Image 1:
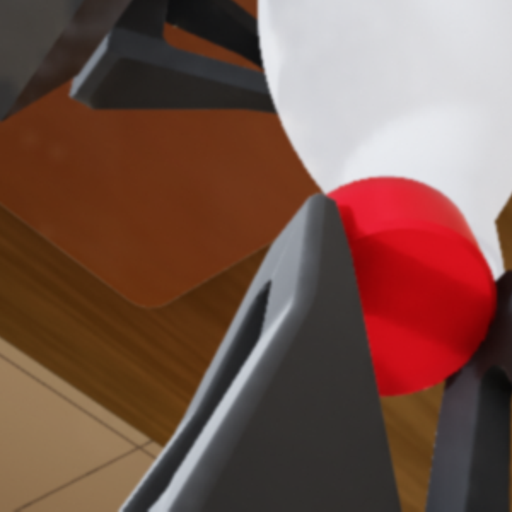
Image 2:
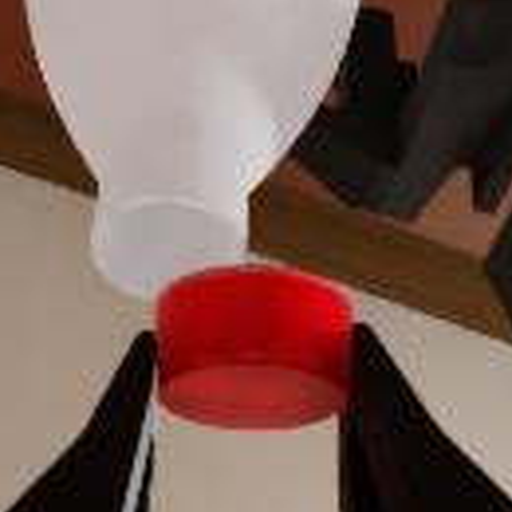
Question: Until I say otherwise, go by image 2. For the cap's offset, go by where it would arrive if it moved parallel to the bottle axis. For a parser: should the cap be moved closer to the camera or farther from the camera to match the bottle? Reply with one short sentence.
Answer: It should be moved closer to the camera.

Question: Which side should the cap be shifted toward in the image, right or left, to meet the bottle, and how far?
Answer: Left, 14.0 mm

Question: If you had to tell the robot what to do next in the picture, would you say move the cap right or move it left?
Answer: I'd say move it left.

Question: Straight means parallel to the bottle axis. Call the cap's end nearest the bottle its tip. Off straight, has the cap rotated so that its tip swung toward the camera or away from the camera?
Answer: Toward the camera

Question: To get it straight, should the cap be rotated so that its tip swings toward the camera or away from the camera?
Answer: Away from the camera

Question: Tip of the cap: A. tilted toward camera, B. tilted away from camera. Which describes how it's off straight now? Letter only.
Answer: A
